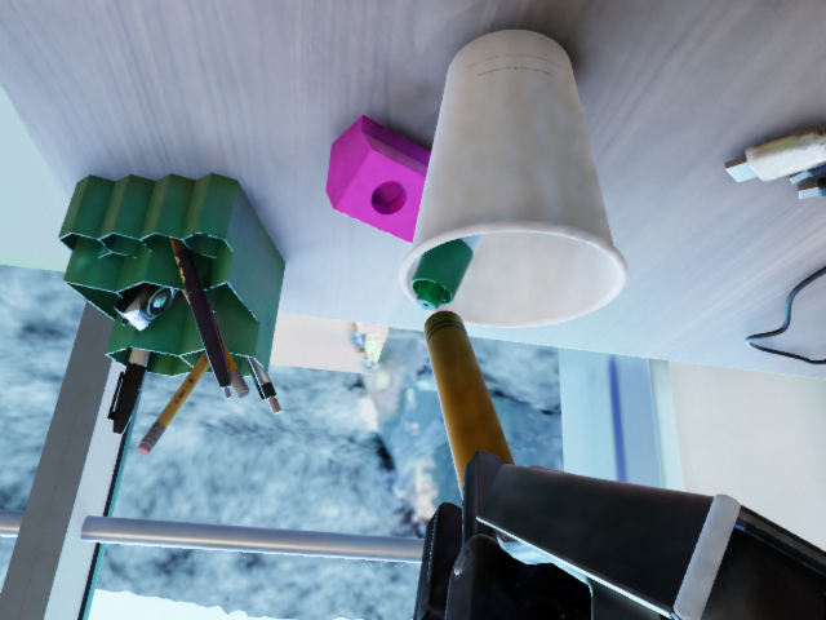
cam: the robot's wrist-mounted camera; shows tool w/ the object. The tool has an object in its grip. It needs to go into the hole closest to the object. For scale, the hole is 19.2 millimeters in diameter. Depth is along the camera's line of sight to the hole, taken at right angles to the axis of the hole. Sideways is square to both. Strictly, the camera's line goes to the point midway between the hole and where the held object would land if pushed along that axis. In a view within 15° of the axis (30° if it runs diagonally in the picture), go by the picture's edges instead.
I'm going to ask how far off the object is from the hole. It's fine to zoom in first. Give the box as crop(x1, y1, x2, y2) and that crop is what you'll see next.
crop(180, 130, 590, 540)
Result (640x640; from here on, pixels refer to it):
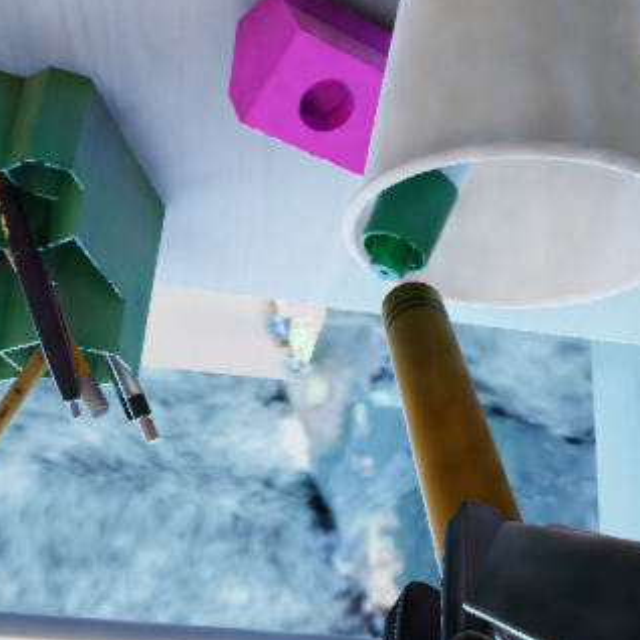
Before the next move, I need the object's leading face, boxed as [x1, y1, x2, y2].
[381, 280, 442, 335]
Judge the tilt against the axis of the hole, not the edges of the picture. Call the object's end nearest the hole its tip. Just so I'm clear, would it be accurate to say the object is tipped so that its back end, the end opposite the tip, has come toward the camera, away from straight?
Yes
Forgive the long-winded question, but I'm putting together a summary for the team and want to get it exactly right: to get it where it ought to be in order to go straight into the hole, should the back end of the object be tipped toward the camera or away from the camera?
Away
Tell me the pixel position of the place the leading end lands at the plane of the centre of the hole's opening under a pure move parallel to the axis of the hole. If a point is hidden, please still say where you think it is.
(307, 114)
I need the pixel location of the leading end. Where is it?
(412, 308)
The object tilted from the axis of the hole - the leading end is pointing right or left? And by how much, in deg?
5° right
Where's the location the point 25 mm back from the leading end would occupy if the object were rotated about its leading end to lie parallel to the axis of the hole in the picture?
(448, 375)
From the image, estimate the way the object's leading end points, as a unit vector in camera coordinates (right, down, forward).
[-0.09, -0.44, 0.90]
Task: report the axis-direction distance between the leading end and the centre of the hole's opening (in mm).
101.8
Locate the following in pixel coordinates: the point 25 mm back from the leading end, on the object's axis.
(427, 359)
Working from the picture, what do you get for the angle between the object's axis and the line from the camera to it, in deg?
29
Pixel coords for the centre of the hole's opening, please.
(327, 105)
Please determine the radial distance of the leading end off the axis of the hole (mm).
7.0
